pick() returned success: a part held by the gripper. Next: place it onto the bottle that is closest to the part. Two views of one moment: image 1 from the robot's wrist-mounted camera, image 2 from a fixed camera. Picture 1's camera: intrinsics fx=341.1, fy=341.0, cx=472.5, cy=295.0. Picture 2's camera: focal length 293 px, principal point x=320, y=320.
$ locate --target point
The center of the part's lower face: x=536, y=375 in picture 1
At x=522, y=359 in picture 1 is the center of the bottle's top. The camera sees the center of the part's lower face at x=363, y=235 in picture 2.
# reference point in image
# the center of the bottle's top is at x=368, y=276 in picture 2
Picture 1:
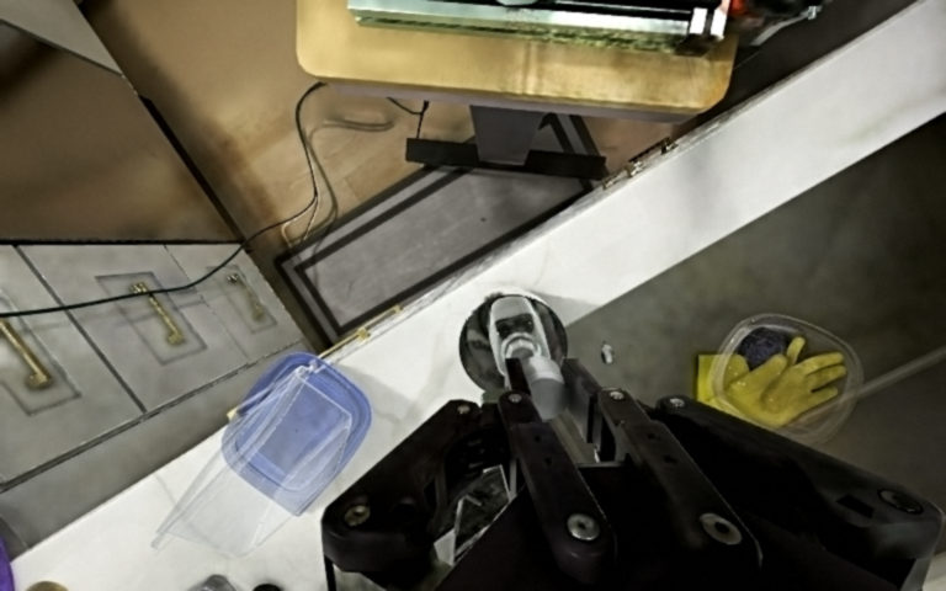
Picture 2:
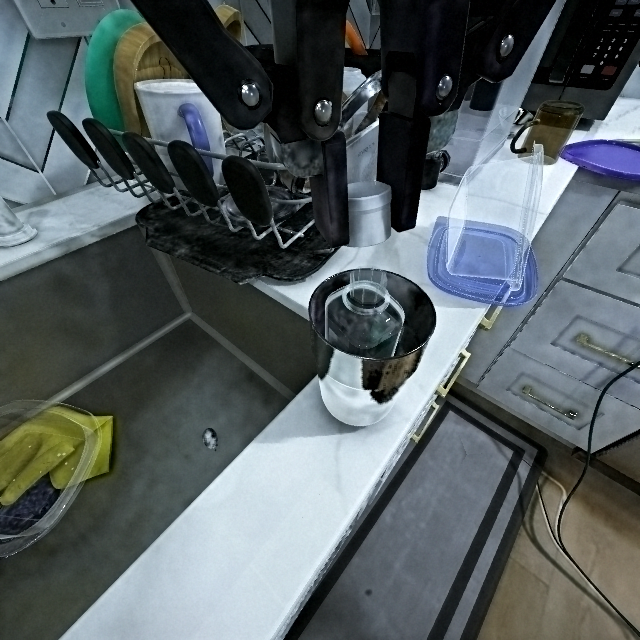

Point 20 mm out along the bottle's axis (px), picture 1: x=526, y=372
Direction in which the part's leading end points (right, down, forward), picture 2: [0.15, 0.78, 0.60]
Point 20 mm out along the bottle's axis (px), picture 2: x=373, y=239
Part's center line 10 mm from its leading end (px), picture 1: x=541, y=387
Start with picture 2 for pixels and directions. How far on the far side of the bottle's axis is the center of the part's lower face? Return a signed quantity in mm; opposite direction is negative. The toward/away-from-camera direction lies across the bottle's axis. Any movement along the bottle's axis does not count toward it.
-2.2
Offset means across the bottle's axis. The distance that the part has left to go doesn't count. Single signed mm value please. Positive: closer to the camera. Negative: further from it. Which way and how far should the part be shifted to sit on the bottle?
-2.2
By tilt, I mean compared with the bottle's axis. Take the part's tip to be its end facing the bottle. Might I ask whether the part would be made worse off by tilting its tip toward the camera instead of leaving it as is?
Yes
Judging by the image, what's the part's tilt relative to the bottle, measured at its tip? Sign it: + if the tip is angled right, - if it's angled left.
9°
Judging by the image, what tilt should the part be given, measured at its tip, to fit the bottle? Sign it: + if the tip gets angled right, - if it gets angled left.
-9°
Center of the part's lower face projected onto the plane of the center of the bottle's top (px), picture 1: x=532, y=360
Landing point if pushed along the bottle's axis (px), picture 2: x=358, y=278
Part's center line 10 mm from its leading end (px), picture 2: x=361, y=212
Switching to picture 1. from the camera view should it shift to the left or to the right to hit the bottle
to the left
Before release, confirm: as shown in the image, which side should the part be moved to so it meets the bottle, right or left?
Left
